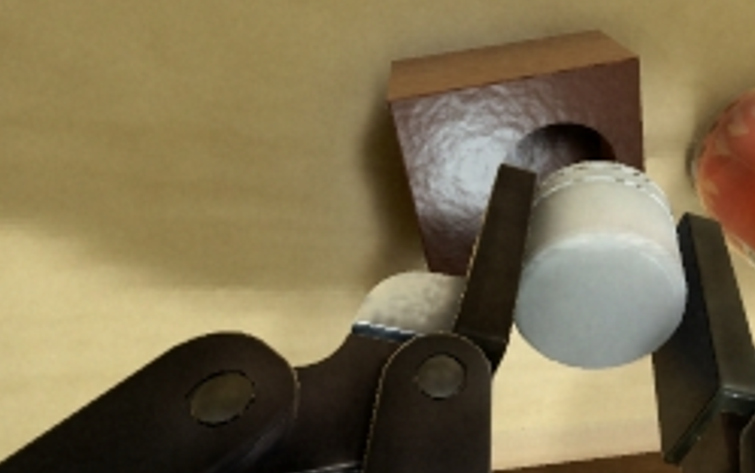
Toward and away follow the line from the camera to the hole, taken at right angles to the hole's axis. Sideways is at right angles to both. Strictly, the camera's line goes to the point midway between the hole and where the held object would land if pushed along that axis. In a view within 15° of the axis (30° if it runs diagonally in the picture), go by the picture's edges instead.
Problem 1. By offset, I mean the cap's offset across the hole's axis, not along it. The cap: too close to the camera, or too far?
Too close
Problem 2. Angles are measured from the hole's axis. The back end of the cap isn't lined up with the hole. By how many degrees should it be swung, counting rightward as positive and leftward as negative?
+15.0°
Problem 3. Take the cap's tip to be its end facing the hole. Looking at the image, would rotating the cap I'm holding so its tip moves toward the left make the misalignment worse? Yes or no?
No
